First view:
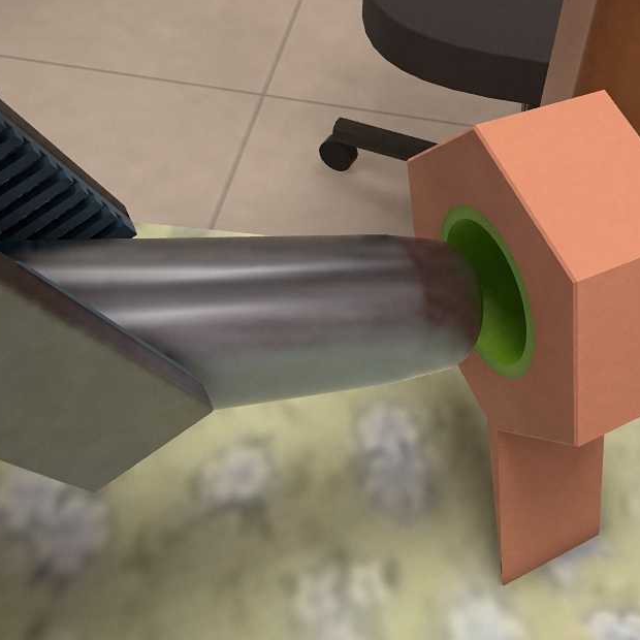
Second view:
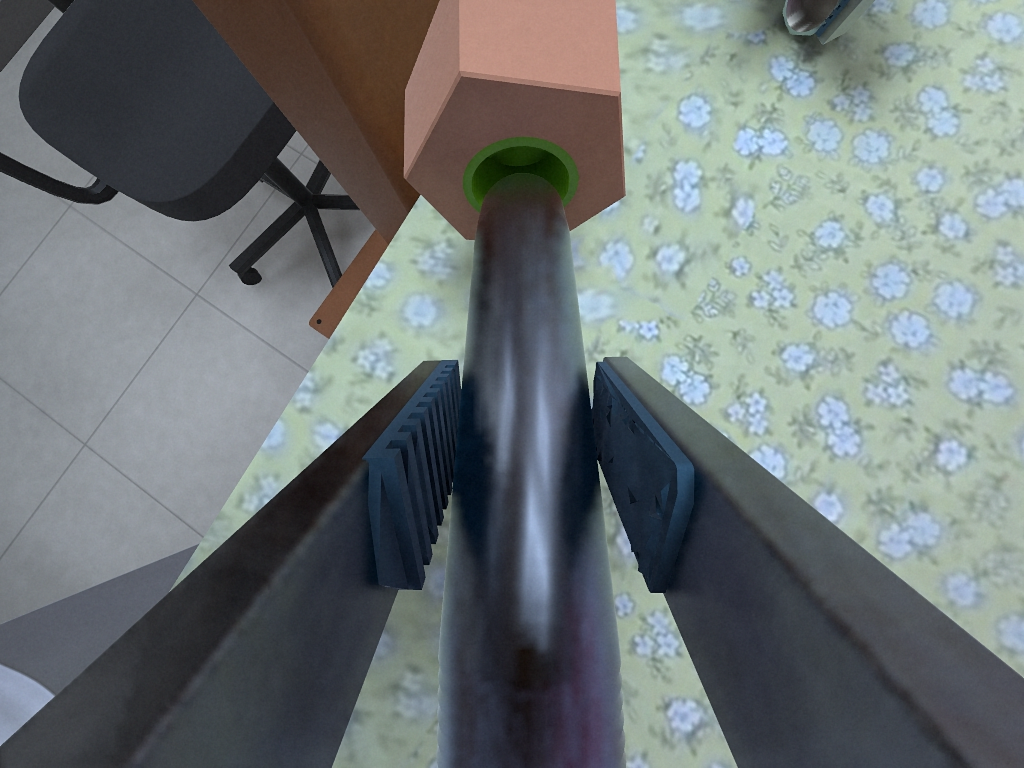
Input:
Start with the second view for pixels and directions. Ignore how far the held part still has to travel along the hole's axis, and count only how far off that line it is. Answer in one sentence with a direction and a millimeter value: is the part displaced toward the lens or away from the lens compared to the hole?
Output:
It is displaced 1.9 mm toward the lens.
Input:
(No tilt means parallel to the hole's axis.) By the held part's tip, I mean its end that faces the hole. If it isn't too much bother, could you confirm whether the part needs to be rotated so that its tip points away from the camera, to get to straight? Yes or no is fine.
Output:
No
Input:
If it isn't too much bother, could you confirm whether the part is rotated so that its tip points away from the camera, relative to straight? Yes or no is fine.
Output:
Yes
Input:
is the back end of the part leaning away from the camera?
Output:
no
